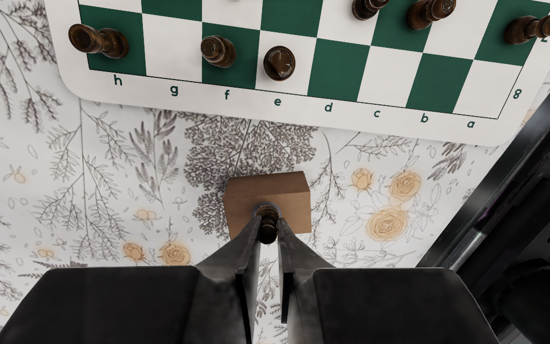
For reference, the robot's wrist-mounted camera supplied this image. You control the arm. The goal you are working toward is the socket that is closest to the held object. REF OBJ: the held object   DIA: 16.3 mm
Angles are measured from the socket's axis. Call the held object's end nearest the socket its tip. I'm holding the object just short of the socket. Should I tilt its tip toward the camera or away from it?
Toward the camera.
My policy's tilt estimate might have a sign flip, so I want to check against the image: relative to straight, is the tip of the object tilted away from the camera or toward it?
The tip is tilted away from the camera.
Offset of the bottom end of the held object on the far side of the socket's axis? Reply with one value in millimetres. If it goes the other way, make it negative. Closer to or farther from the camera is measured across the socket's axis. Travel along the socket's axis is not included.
-6.0
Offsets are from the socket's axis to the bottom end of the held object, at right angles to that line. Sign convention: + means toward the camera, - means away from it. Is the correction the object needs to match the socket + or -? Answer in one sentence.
The correction is -.
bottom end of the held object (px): (267, 215)
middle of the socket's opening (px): (266, 214)
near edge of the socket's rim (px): (266, 203)
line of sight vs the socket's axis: 33 degrees
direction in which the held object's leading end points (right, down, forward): [-0.03, -0.28, 0.96]
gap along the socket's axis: 10.5 mm
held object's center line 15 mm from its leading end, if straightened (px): (267, 229)
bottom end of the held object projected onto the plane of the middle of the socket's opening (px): (267, 207)
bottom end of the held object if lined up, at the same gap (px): (266, 223)
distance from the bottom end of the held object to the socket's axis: 6.0 mm
